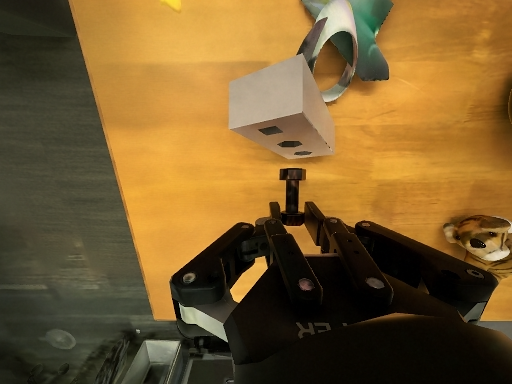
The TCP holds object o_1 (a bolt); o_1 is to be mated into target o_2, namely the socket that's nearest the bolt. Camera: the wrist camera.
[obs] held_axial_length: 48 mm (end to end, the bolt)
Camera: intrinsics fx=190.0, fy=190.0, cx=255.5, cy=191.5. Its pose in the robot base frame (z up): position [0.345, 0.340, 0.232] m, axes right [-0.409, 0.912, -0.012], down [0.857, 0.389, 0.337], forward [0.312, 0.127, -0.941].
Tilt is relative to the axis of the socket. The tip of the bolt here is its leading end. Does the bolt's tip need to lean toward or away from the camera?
It needs to lean away from the camera.
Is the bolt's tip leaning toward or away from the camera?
It's leaning toward the camera.
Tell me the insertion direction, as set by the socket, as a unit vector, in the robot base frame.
[-0.85, -0.38, -0.37]
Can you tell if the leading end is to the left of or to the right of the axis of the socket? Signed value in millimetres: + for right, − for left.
2.7
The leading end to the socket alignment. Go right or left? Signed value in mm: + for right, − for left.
-2.7
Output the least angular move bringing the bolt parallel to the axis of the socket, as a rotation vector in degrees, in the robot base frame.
[3, -6, 0]
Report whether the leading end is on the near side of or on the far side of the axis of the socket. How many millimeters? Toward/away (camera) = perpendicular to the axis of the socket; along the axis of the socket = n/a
Hard to tell from this view: somewhere between 14.0 mm to the near side and 0.0 mm. I'd look again from closer, or from another side.
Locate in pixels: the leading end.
[292, 168]
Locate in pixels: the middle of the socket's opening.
[289, 144]
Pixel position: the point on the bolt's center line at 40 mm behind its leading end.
[291, 214]
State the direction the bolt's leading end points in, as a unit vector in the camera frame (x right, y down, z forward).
[0.01, -1.00, -0.08]
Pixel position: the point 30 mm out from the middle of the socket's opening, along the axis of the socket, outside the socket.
[289, 177]
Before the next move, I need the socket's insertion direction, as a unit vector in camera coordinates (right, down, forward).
[0.01, -1.00, 0.04]
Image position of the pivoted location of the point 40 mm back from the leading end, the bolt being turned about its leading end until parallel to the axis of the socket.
[292, 214]
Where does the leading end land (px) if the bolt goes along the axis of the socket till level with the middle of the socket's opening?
[292, 141]
